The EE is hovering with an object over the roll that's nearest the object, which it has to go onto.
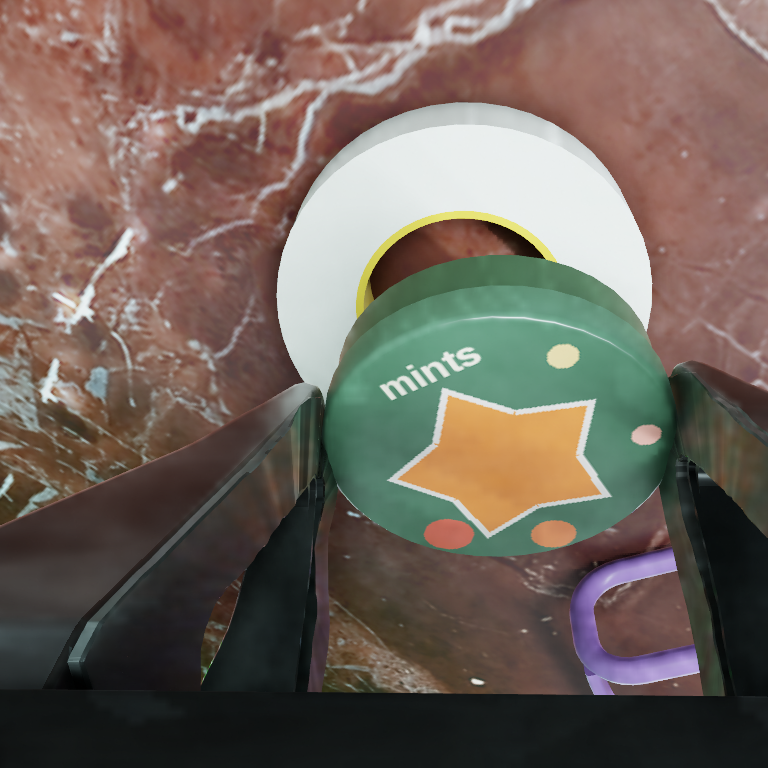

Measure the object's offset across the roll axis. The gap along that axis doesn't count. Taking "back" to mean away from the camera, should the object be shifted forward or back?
back
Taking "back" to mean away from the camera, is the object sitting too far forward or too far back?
too far forward
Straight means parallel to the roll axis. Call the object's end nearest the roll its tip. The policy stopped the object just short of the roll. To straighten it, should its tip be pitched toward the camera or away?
Its tip should be pitched away from the camera.
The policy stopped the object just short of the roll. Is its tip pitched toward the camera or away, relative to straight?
Its tip is pitched toward the camera.
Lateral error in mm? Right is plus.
5 mm
